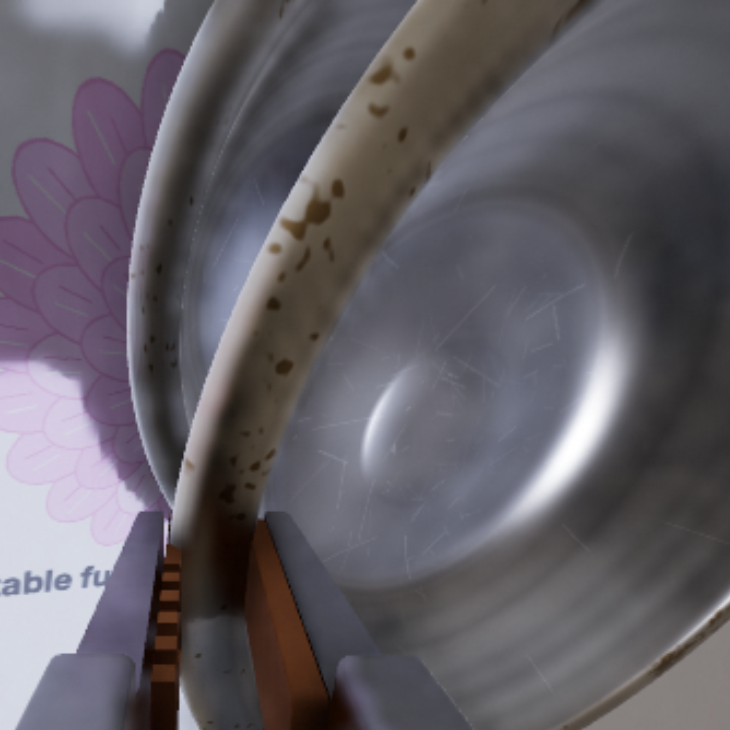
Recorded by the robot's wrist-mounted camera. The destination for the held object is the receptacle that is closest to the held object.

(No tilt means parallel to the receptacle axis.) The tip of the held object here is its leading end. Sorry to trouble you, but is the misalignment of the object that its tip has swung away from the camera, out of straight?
Yes
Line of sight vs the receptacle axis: 52°

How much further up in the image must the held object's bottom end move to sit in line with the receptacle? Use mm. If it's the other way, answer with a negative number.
25

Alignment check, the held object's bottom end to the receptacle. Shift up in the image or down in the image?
Up
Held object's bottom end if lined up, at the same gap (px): (482, 339)
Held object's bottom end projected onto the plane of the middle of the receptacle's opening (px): (393, 413)
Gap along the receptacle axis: 15 mm
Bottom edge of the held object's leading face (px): (359, 576)
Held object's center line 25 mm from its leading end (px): (509, 463)
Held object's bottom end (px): (433, 430)
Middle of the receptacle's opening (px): (435, 329)

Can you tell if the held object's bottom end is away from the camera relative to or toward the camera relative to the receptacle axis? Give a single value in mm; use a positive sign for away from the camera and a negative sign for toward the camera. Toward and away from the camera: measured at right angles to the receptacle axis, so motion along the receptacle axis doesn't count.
-1
